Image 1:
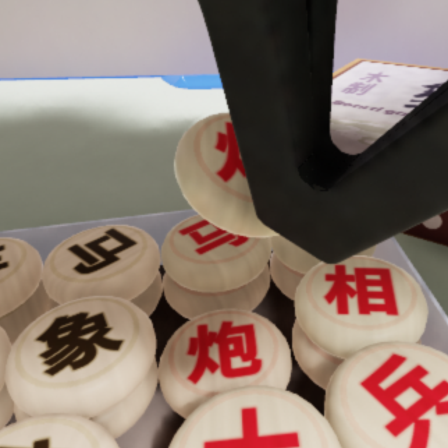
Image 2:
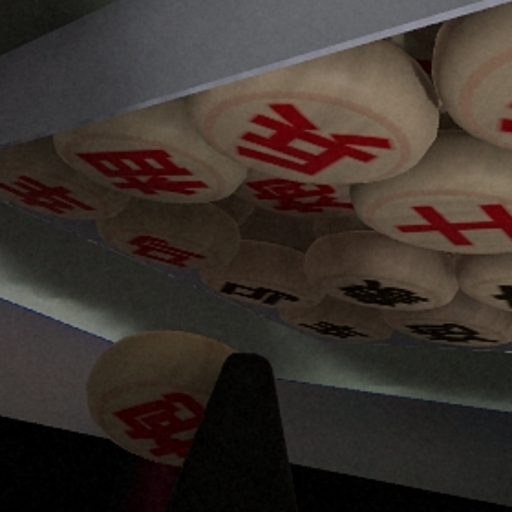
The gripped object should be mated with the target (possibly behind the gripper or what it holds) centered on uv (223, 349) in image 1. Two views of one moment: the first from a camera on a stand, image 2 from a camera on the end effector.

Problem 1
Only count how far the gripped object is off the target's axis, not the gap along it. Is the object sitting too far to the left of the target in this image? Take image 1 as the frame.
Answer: No
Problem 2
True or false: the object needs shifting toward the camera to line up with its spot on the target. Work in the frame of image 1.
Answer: True
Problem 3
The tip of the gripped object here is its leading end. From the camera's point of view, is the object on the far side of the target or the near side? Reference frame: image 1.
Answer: The far side
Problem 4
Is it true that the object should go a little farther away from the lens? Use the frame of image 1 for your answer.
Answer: No
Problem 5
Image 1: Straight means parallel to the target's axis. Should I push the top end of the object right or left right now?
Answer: Left
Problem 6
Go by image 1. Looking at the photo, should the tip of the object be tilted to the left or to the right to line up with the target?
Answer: To the right.
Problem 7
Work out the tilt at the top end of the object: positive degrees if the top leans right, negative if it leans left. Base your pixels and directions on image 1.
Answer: +19°
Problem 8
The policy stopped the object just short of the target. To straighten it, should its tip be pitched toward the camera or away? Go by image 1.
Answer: Its tip should be pitched toward the camera.
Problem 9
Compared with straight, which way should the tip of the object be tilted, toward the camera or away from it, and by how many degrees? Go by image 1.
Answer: Toward the camera, 20°
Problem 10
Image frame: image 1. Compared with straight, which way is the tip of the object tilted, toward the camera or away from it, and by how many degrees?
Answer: Away from the camera, 20°
